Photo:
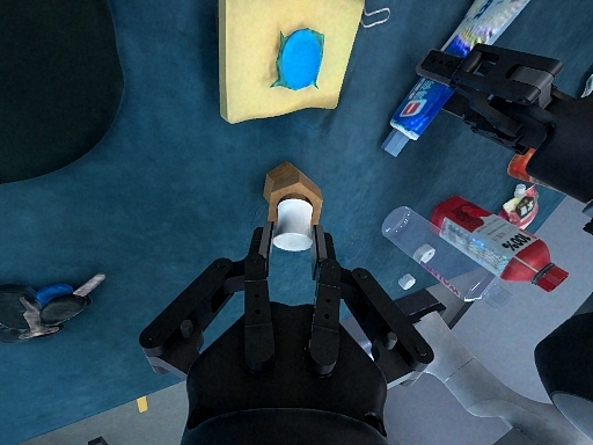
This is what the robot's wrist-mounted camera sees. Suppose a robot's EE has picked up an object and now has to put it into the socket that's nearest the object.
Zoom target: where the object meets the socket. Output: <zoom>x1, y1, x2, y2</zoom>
<zoom>230, 150, 350, 270</zoom>
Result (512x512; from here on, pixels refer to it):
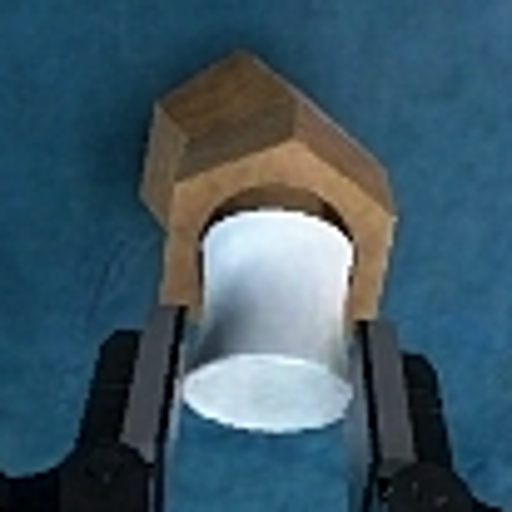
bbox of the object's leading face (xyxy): [203, 210, 352, 289]
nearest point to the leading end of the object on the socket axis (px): (274, 276)
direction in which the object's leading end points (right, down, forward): [0.05, -0.88, 0.48]

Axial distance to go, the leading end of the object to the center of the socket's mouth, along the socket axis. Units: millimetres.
Unclear at this size: roughly 3 to 26 mm. A closer look would help.
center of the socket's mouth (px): (275, 259)

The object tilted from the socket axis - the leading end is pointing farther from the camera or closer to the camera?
closer

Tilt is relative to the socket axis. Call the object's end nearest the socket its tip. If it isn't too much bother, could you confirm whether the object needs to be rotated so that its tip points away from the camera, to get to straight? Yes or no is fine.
Yes
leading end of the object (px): (277, 252)

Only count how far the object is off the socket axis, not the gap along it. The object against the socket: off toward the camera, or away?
toward the camera

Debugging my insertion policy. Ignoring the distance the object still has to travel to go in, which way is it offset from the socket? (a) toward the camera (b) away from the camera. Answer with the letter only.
a
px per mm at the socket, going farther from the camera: 4.6
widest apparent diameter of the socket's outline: 160 px
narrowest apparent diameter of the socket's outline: 146 px
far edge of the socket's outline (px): (271, 330)
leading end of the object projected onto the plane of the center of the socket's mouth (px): (278, 235)
